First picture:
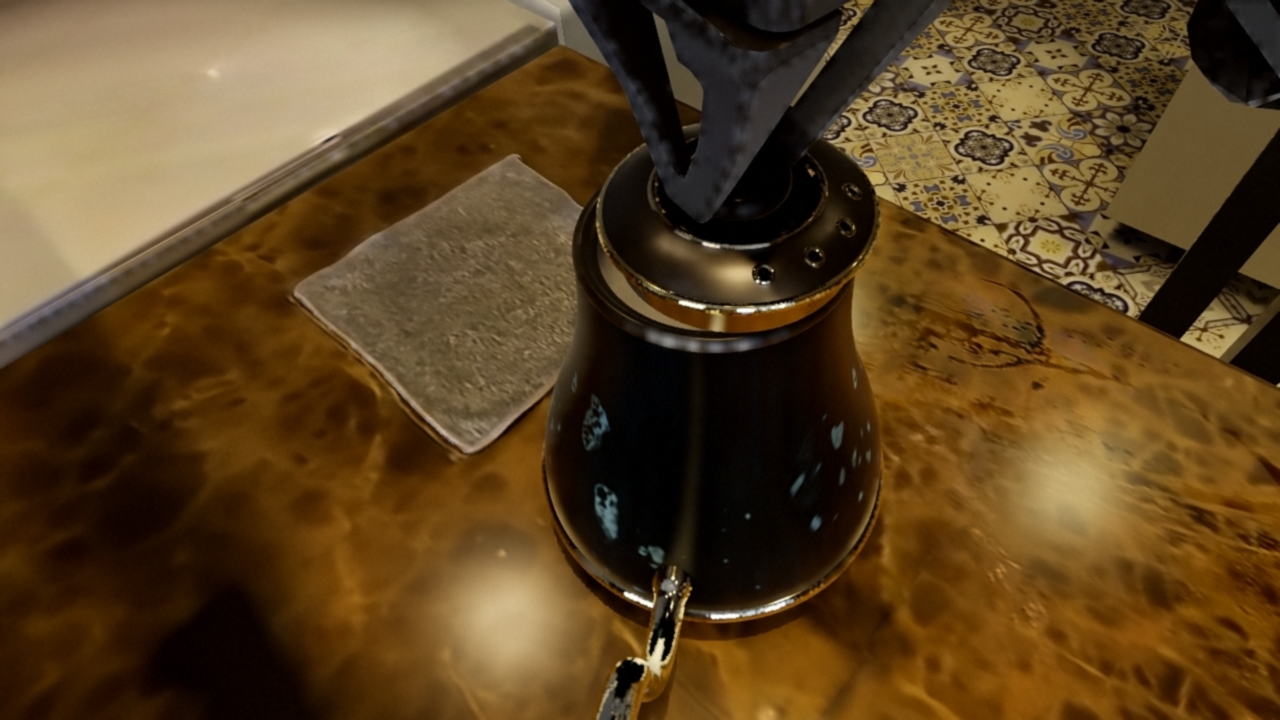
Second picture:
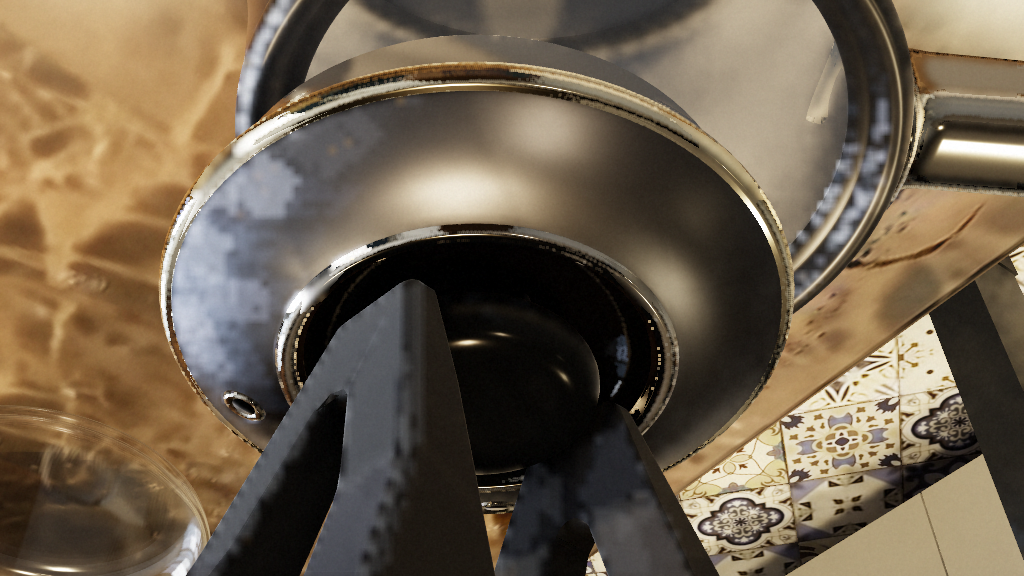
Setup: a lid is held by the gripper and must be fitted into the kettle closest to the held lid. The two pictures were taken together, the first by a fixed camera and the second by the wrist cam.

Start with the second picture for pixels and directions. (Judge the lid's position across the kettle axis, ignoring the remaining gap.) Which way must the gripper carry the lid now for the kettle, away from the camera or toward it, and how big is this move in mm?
Toward the camera, 6.4 mm.
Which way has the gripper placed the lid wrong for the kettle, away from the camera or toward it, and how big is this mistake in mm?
Away from the camera, 6.4 mm.
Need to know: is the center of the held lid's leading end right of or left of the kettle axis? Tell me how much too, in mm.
13.3 mm left
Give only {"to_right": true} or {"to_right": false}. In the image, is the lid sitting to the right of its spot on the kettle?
{"to_right": false}
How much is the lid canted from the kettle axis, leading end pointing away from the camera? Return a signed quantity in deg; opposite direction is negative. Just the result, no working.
0
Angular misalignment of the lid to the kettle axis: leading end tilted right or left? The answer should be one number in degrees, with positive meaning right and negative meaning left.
0
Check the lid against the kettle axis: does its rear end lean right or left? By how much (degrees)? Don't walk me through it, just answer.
0°
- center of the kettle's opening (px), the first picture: (713, 231)
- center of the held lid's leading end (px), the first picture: (733, 242)
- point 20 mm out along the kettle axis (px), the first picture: (714, 181)
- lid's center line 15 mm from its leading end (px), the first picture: (735, 204)
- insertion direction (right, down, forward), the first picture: [0.07, 0.60, 0.80]
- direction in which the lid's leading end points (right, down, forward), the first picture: [0.07, 0.60, 0.80]
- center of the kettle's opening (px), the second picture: (574, 176)
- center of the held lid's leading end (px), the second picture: (479, 253)
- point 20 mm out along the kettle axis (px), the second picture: (583, 278)
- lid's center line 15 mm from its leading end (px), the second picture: (478, 334)
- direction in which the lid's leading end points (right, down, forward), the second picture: [-0.01, -0.70, 0.71]
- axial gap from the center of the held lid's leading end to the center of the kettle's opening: 7.8 mm
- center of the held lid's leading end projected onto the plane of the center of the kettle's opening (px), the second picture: (479, 215)
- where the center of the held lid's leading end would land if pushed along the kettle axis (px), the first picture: (732, 261)
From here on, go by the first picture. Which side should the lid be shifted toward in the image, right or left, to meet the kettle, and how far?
Left, 6.4 mm
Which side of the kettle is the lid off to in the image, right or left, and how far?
Right, 6.4 mm
